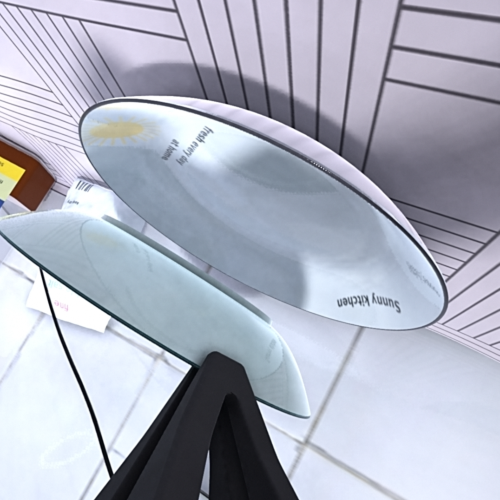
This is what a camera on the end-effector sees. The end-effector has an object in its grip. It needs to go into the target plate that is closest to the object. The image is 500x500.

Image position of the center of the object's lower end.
(188, 269)
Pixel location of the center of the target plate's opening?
(243, 242)
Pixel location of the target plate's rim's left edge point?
(87, 154)
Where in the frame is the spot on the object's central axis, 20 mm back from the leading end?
(170, 298)
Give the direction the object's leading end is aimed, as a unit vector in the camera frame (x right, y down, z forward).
[0.53, -0.85, 0.02]
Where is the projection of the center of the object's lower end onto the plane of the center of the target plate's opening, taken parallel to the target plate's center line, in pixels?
(208, 235)
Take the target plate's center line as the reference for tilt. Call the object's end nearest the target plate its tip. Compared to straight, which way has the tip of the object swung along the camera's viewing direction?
Toward the camera
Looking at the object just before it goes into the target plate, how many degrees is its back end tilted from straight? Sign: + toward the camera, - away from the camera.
-6°
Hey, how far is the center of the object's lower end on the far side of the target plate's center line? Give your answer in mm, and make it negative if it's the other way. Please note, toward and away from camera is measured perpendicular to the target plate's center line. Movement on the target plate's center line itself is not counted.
21.9
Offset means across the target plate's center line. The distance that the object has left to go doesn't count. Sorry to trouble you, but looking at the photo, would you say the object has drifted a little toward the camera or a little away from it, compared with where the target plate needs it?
away
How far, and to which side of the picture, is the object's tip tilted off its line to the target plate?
3° to the right
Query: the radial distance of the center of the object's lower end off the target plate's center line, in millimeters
29.4
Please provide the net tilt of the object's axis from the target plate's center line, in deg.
7
